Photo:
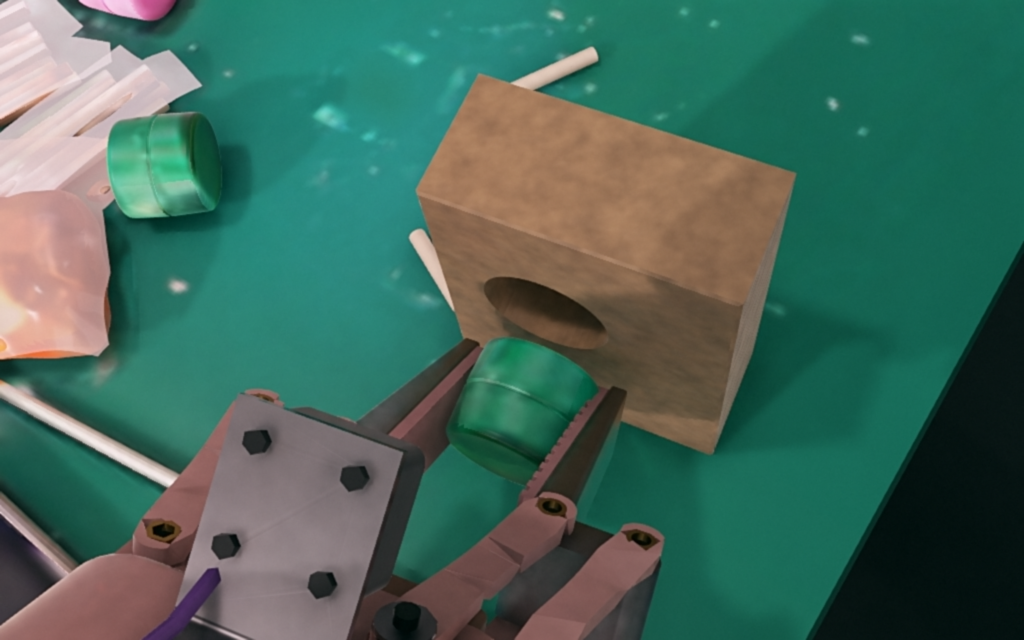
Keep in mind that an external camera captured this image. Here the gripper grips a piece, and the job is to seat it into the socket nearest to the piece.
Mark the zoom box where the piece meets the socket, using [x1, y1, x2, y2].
[430, 250, 730, 550]
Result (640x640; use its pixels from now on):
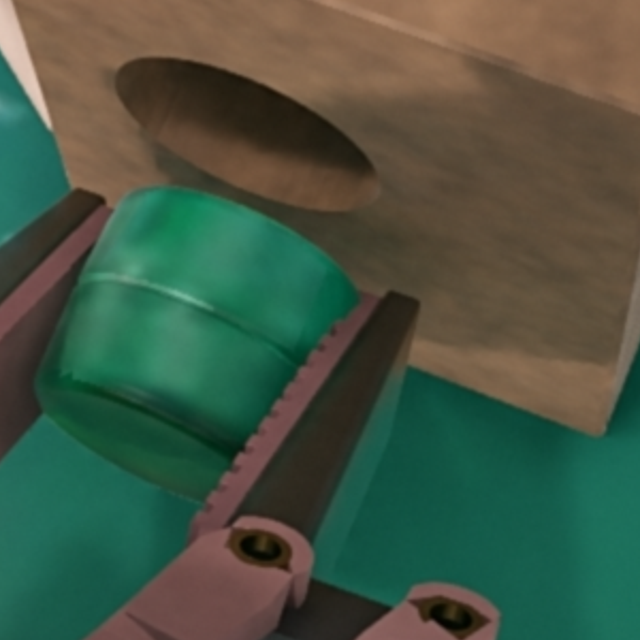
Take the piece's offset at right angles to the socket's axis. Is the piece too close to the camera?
No.
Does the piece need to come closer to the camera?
Yes.
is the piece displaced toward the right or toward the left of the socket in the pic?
toward the right
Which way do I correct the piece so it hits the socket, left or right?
left
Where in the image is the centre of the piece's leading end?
[244, 252]
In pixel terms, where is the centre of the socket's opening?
[245, 136]
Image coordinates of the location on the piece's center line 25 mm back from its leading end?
[153, 438]
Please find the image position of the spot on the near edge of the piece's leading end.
[264, 210]
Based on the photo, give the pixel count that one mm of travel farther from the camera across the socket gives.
3.1
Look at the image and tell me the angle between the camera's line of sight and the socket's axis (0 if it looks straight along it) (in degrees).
69°
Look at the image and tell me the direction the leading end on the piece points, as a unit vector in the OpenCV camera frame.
[0.42, -0.84, 0.35]
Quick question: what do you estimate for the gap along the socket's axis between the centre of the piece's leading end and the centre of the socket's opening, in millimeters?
10.5 mm
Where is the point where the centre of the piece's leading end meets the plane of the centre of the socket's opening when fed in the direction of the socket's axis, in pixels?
[279, 176]
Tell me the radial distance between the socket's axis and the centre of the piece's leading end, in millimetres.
9.2 mm
